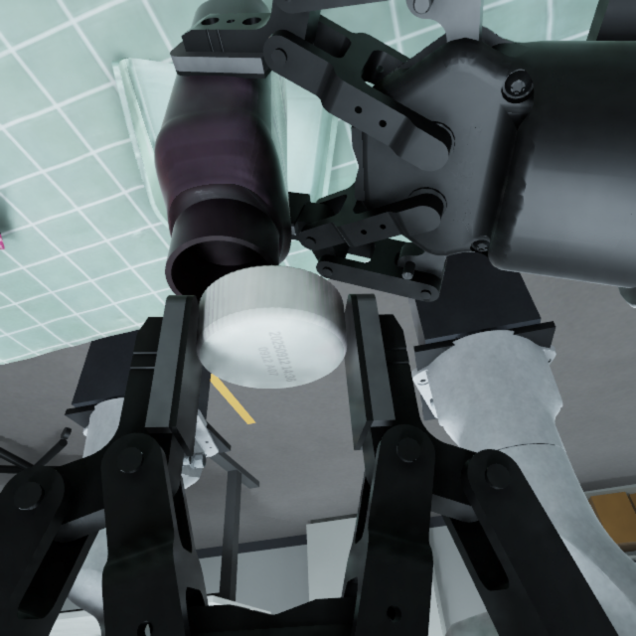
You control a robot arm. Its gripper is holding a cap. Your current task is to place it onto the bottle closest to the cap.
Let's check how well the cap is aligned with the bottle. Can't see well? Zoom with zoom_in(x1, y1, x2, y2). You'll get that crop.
zoom_in(140, 100, 510, 470)
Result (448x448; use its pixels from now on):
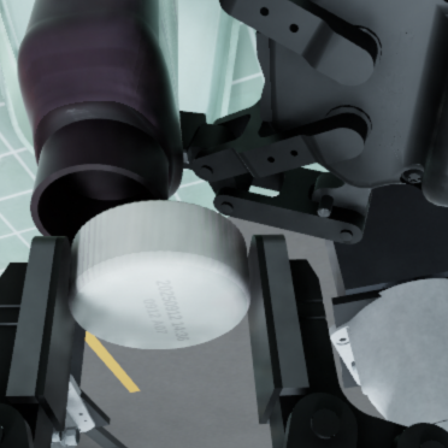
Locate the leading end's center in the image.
(160, 254)
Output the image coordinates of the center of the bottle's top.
(100, 216)
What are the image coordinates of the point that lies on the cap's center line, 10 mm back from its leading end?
(160, 290)
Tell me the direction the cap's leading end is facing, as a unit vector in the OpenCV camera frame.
[-0.07, -0.83, 0.55]
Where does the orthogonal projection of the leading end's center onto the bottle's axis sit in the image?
(96, 259)
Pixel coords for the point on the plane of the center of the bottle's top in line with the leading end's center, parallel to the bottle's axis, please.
(160, 212)
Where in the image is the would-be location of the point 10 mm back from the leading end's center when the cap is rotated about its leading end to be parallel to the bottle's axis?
(160, 288)
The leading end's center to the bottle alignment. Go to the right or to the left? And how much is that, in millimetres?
left, 15 mm
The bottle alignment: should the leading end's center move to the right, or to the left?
left
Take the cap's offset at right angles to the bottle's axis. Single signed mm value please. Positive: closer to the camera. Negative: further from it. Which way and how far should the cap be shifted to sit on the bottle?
-3
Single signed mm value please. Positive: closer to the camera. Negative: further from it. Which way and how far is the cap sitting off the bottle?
3
